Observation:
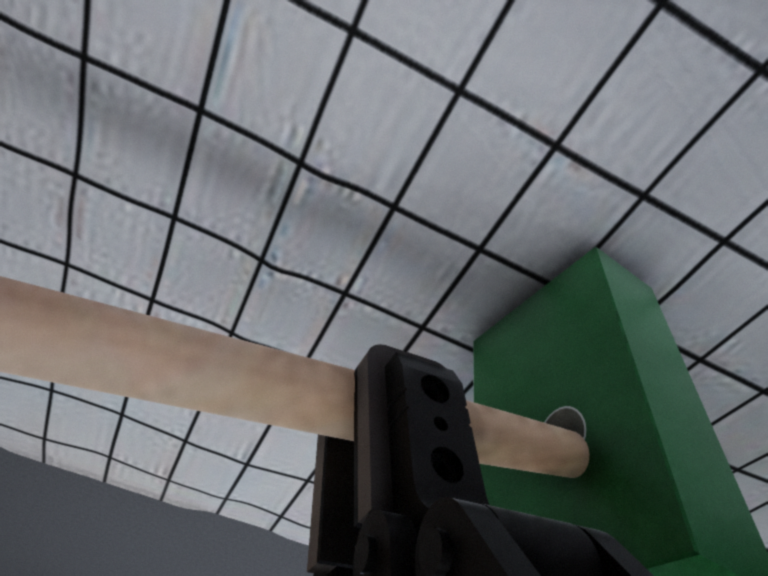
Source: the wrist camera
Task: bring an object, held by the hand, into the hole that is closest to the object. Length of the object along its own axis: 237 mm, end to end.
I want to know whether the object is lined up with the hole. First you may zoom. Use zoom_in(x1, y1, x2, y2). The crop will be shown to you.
zoom_in(460, 356, 680, 576)
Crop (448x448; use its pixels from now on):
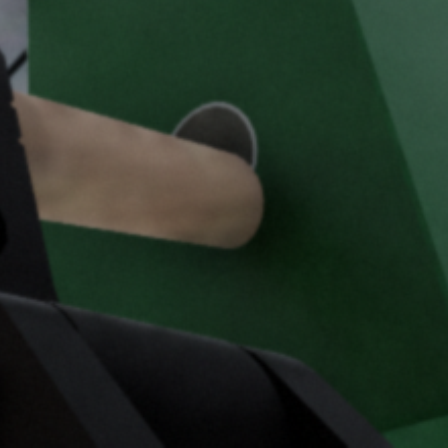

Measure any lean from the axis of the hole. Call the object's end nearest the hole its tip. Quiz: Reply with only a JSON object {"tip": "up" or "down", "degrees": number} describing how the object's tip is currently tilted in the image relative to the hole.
{"tip": "up", "degrees": 12}

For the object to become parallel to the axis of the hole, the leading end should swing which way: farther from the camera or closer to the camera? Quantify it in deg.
closer, 5°

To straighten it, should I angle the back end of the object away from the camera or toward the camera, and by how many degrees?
Away from the camera, 5 degrees

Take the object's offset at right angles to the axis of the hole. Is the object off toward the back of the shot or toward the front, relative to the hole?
Toward the front

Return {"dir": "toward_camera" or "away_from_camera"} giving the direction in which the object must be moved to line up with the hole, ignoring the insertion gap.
{"dir": "away_from_camera"}
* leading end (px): [232, 200]
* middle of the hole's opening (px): [206, 160]
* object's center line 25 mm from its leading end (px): [86, 167]
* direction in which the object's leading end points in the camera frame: [0.88, 0.30, 0.37]
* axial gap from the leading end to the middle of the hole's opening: 3 mm
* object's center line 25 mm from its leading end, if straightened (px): [94, 123]
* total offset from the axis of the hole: 11 mm
